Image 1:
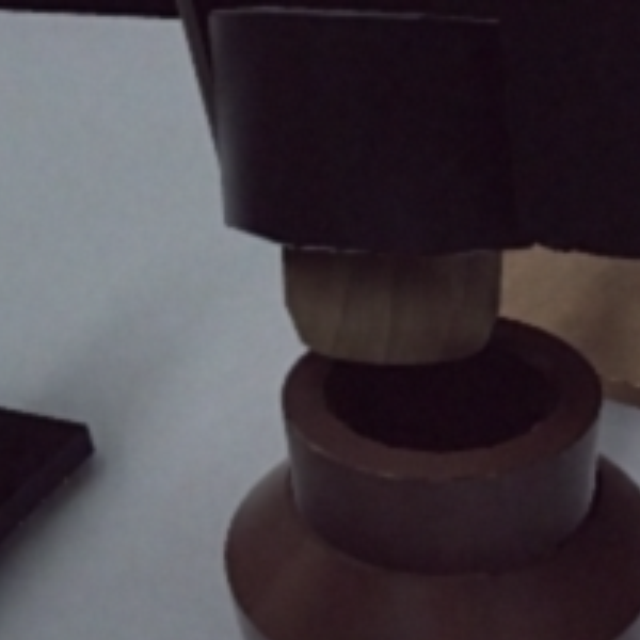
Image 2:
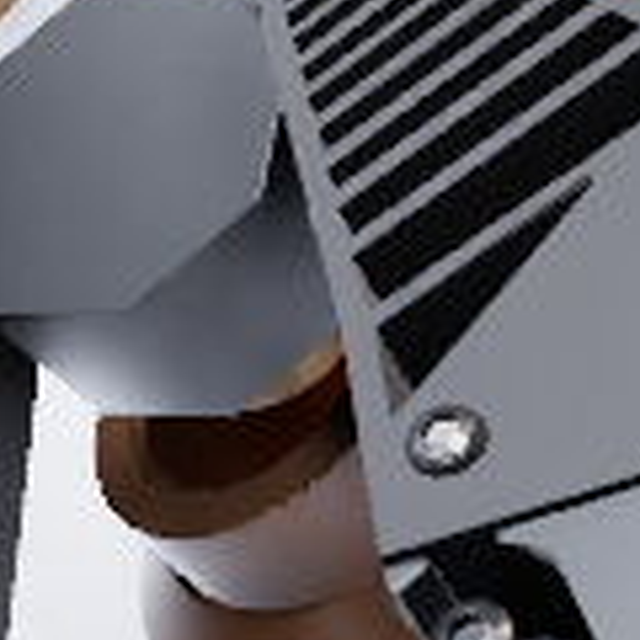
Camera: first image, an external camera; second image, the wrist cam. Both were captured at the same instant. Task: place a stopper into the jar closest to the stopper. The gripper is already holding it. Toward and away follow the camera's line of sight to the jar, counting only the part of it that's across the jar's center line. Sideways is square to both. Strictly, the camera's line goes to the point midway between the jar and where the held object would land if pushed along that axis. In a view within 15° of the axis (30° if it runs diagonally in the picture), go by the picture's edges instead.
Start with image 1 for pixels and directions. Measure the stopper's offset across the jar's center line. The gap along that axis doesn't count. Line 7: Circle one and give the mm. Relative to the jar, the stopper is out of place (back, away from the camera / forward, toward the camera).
Back, away from the camera, 2 mm
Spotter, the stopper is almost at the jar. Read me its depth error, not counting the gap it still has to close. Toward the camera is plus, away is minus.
-2 mm
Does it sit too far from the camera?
Yes.
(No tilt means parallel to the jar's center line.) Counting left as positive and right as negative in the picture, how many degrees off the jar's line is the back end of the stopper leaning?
-3°
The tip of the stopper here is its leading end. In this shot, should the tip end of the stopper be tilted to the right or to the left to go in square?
It should be tilted to the right.
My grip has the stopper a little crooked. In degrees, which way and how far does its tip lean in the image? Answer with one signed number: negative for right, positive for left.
3°
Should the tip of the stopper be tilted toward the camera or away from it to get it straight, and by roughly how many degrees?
Away from the camera, 15°
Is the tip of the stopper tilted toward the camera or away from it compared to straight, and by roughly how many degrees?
Toward the camera, 15°
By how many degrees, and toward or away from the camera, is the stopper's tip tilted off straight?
15 degrees, toward the camera.
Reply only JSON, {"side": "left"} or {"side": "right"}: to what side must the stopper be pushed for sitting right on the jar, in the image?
{"side": "right"}
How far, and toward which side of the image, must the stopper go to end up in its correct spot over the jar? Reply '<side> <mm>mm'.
right 5mm
